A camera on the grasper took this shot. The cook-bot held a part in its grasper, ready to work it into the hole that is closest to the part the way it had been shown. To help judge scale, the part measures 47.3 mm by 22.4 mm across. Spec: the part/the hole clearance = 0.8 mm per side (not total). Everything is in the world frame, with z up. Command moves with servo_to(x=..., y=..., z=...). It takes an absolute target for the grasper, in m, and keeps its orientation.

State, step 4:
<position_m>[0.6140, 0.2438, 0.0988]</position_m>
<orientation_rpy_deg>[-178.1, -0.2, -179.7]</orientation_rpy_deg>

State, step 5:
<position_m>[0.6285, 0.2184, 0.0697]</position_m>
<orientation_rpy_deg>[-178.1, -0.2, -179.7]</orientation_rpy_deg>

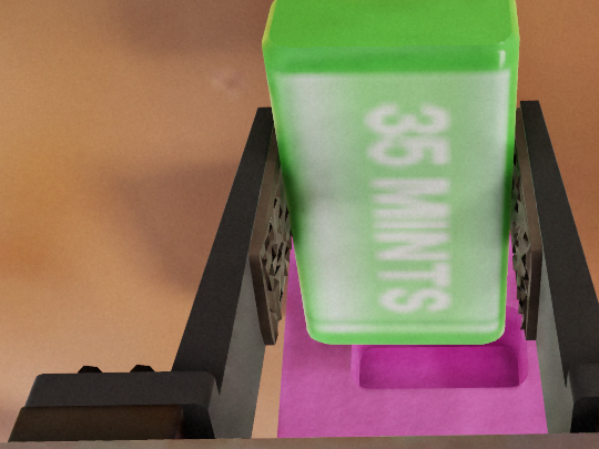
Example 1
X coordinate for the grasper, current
0.6285 m

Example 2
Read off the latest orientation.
[-178.1, -0.2, -179.7]

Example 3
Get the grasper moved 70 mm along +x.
servo_to(x=0.6985, y=0.2184, z=0.0697)
